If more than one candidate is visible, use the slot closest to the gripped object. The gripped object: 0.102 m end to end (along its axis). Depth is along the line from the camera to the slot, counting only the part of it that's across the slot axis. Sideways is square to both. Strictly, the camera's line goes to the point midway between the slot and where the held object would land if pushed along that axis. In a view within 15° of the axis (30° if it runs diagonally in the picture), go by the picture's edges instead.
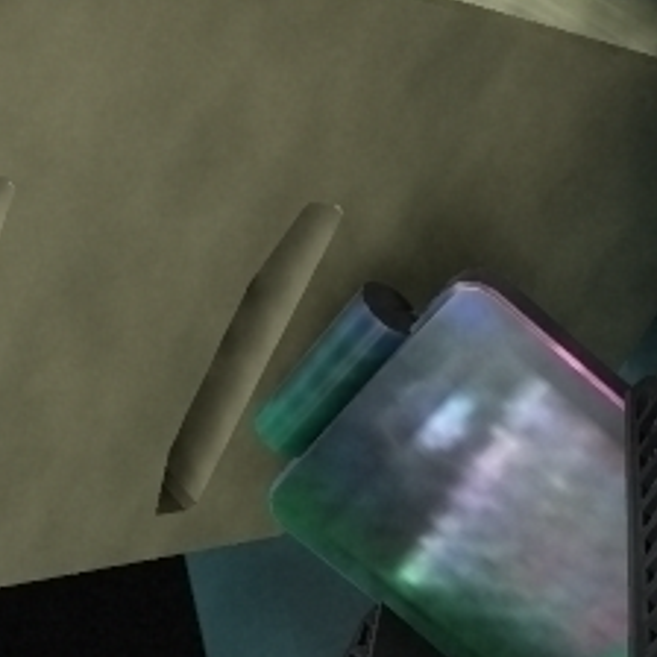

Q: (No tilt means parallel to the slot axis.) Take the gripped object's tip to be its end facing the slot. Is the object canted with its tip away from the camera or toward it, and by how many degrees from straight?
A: Tip toward the camera, 33.2°
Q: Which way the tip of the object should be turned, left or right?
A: It should be turned to the right.
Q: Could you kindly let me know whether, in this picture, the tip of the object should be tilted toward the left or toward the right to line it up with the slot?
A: The tip should be tilted toward the right.
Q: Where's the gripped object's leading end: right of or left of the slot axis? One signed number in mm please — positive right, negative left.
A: 8.4
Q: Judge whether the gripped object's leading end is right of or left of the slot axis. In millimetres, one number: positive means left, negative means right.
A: -8.4
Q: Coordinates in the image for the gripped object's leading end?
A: (308, 351)
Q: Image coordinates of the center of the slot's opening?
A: (236, 369)
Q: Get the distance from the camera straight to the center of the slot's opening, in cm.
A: 18.4 cm
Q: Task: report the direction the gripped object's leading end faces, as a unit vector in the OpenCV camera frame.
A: [-0.76, -0.63, -0.17]
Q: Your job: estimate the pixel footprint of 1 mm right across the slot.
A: 7.5
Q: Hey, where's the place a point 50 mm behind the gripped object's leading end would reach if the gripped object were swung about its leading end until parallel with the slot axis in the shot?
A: (564, 615)
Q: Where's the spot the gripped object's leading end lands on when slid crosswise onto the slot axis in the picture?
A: (262, 397)
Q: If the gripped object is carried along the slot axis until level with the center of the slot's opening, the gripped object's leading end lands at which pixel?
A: (281, 323)
